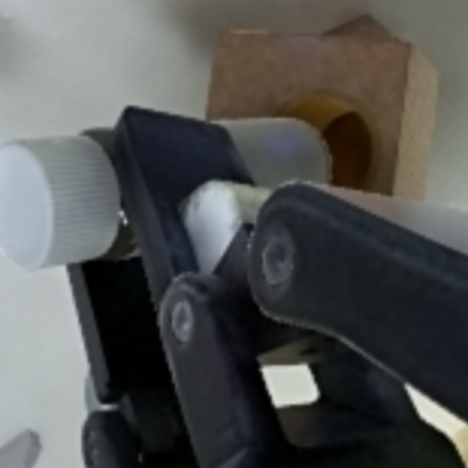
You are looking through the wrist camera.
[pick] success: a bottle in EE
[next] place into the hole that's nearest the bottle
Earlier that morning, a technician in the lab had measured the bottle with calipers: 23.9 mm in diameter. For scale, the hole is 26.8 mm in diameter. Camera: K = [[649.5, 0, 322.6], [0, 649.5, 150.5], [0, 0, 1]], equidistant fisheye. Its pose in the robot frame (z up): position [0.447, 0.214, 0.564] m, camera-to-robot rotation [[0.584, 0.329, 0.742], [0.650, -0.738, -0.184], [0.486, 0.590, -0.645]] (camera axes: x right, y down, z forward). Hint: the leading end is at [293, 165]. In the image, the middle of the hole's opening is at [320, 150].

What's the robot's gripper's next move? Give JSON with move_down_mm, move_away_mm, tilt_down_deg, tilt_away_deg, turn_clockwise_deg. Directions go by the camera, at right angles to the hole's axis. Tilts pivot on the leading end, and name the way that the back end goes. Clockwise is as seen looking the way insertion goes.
{"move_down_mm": -4.1, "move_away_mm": -4.8, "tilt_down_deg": -6, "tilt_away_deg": -15, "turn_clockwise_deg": 0}
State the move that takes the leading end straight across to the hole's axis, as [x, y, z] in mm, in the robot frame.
[0.5, 6.3, 0.9]
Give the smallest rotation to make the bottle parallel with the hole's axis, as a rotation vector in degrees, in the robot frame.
[-6, 7, -12]
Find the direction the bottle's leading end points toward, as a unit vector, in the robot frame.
[0.92, 0.24, -0.32]
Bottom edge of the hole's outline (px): [318, 203]
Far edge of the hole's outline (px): [271, 148]
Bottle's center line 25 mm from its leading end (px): [227, 175]
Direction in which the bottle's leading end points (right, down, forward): [0.53, -0.06, 0.84]
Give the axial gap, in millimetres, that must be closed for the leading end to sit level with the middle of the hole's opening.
Unclear from this far: roughly 0 to 16 mm. A closer look would help.
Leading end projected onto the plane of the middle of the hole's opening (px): [302, 166]
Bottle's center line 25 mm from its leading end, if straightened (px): [253, 165]
